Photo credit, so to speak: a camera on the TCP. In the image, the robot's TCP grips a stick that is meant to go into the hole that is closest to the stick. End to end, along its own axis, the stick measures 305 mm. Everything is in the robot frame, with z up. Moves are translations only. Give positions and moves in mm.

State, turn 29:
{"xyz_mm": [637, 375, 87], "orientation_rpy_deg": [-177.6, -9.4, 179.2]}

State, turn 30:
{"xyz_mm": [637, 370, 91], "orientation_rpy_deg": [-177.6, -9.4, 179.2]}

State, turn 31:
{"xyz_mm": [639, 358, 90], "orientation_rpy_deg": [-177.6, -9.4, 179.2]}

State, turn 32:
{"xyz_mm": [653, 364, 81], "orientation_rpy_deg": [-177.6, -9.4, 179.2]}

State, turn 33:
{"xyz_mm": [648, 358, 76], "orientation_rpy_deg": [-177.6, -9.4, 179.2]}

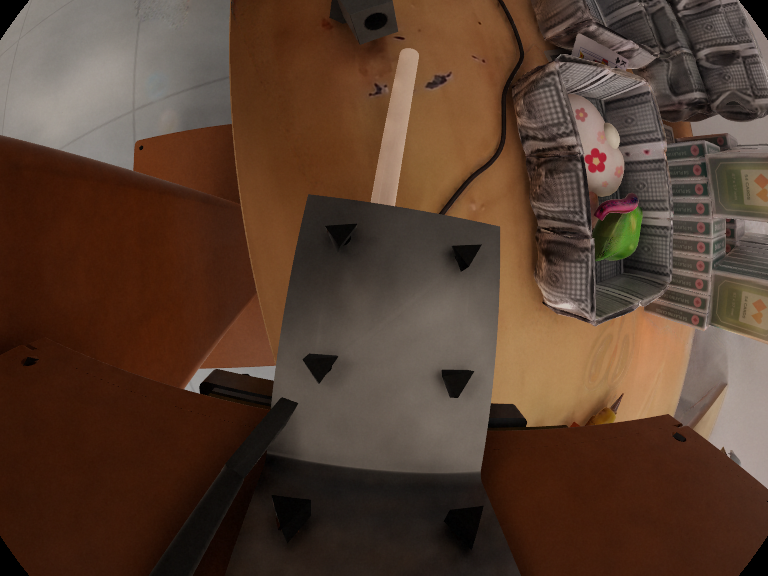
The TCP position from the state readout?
[648, 358, 76]
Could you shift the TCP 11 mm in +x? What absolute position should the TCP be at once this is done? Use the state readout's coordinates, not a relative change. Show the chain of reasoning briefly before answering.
Now at [648, 358, 76]
Move by [11, 0, 0]
x: 648 + 11 = 659
y: 358 + 0 = 358
z: 76 + 0 = 76
Answer: [659, 358, 76]
